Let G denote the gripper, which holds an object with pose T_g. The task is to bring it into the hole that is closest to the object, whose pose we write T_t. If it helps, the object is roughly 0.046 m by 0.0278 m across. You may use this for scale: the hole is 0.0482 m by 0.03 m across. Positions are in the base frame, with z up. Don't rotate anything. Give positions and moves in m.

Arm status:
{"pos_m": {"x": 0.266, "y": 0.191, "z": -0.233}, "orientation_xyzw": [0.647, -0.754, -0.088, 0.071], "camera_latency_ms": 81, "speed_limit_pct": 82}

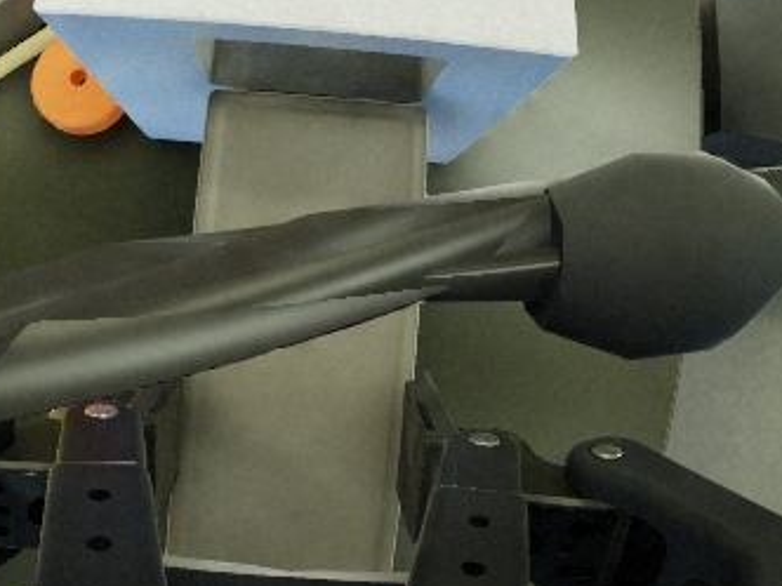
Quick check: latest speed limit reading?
82%
